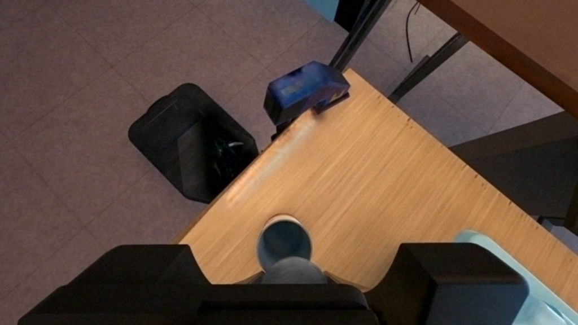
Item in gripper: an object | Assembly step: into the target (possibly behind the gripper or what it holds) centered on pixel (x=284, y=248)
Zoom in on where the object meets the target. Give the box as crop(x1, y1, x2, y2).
crop(210, 155, 380, 325)
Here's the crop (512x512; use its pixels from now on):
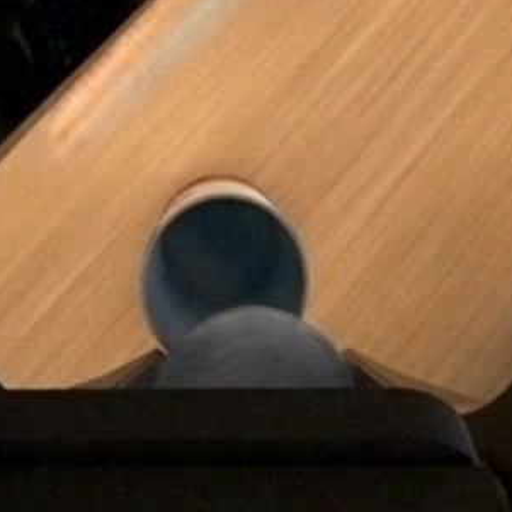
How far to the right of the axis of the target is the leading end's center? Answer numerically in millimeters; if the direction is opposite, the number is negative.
+3
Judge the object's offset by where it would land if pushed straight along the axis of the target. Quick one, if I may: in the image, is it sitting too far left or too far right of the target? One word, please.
right
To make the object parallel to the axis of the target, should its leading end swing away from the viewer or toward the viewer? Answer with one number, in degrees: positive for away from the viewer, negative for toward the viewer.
+17
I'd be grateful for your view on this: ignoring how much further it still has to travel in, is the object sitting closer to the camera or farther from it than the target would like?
farther
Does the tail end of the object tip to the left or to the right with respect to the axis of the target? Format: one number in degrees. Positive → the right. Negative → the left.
-6
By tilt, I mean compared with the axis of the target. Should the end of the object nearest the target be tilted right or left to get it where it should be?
left
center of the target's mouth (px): [224, 281]
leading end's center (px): [253, 388]
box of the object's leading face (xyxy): [164, 305, 341, 468]
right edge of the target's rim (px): [303, 265]
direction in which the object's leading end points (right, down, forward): [0.01, -0.11, 0.99]
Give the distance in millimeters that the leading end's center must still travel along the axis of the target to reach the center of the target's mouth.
Unclear when looking along the axis: roughly 4 to 21 mm. A look from the side would help.
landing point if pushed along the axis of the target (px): [249, 365]
